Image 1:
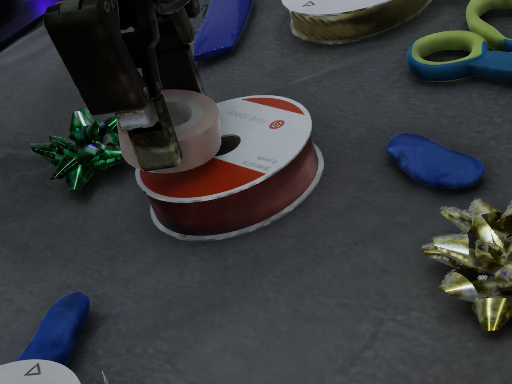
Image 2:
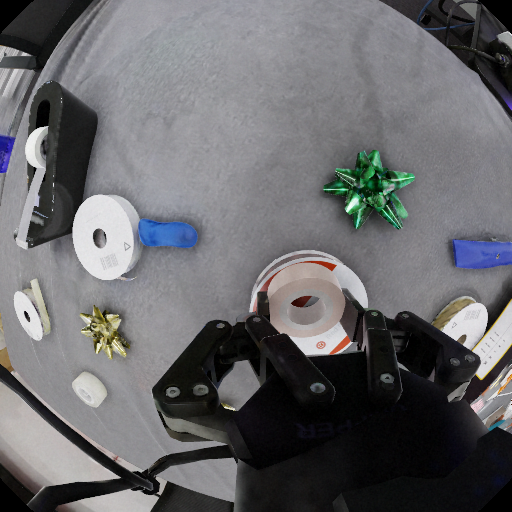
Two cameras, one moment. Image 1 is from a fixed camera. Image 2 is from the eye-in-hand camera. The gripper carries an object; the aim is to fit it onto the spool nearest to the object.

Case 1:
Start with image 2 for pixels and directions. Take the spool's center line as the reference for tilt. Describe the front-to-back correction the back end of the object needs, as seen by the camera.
Leaning toward the camera
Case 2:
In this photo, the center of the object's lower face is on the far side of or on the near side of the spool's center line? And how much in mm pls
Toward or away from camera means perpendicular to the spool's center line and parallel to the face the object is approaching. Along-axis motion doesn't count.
near side, 25.5 mm
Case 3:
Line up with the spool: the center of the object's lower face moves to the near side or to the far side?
far side
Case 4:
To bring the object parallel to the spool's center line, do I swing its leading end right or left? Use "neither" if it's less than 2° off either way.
left
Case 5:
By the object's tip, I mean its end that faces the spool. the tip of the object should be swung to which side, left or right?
left
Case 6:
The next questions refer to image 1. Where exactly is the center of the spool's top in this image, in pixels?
(222, 144)
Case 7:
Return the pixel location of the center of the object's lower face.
(171, 145)
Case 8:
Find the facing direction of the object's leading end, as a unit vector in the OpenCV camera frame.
[0.06, 0.82, 0.58]
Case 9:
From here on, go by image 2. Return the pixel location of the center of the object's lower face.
(303, 293)
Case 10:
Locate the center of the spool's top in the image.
(310, 316)
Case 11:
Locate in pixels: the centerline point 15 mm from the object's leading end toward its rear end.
(306, 307)
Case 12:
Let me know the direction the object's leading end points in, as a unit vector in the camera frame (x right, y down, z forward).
[0.07, -0.47, 0.88]
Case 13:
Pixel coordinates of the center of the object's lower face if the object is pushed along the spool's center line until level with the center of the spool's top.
(302, 289)
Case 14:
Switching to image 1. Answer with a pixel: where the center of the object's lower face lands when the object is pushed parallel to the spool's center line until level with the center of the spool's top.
(177, 160)
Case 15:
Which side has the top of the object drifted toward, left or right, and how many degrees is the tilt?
Right, 13.1°
